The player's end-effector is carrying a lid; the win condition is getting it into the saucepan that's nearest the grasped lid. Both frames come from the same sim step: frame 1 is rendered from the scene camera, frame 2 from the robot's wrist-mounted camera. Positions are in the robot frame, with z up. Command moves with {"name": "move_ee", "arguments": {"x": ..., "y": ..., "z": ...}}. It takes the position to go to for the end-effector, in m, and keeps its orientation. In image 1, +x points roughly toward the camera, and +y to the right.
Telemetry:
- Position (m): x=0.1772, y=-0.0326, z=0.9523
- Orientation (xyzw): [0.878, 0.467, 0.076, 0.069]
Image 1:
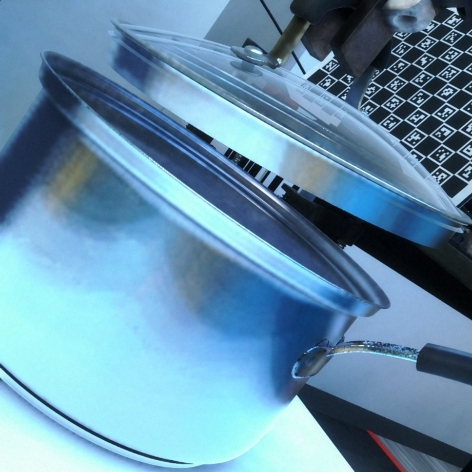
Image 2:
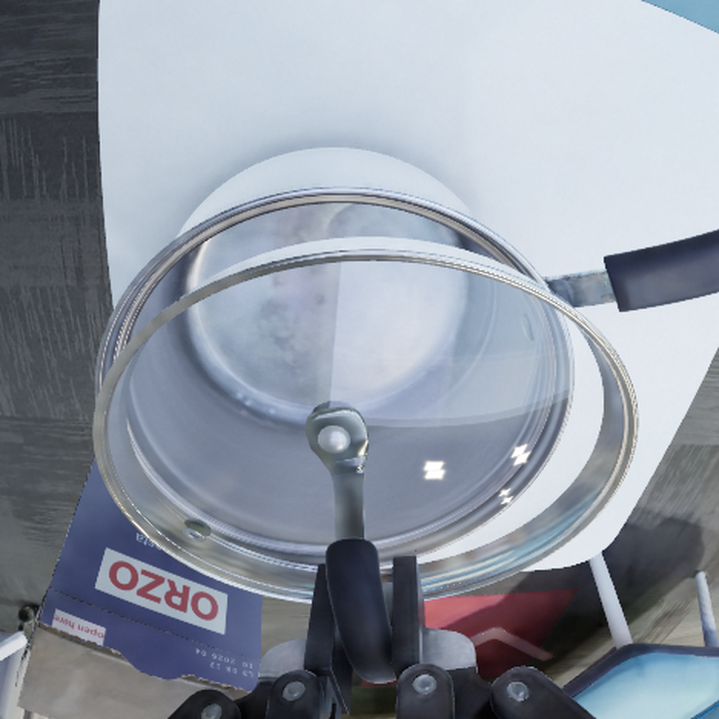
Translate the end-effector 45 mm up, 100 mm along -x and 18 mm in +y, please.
{"name": "move_ee", "arguments": {"x": 0.0772, "y": -0.0146, "z": 0.9973}}
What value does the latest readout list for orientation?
[0.878, 0.467, 0.076, 0.069]
